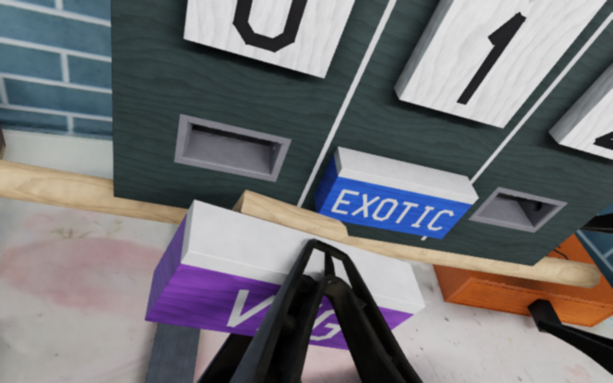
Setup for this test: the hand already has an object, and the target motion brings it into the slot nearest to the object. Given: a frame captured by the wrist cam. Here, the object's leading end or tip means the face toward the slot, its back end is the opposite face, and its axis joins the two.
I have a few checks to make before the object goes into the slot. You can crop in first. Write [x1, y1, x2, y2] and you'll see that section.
[190, 50, 490, 350]
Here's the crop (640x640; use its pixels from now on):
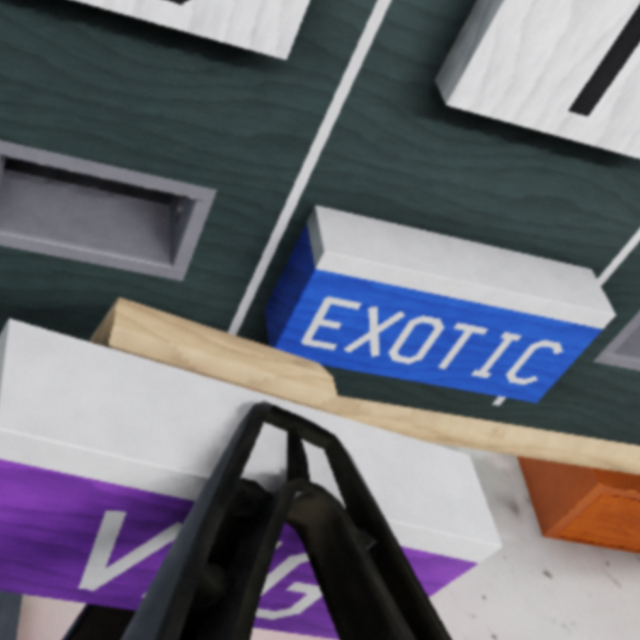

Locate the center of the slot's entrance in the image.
(89, 214)

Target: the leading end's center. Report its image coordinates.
(201, 359)

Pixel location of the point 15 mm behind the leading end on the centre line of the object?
(209, 434)

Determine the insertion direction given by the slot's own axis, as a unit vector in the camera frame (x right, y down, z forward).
[-0.06, -0.70, 0.71]

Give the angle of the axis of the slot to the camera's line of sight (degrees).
39

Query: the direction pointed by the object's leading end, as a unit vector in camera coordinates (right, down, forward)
[-0.12, -0.70, 0.70]

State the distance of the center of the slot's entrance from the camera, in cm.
18.4 cm

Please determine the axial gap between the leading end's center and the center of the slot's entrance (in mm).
54

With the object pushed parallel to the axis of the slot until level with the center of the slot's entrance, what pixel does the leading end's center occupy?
(195, 169)

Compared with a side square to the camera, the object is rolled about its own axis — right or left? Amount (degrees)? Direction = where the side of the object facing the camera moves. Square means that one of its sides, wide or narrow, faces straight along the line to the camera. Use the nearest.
33° right

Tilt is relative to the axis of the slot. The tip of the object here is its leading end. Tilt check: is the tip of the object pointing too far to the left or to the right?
left

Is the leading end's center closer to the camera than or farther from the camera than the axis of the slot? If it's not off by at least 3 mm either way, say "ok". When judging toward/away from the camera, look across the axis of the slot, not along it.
Closer

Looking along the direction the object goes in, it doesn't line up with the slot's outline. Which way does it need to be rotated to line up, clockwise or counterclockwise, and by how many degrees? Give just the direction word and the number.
counterclockwise 13

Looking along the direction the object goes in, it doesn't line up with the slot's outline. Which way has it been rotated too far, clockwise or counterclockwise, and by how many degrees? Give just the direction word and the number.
clockwise 13
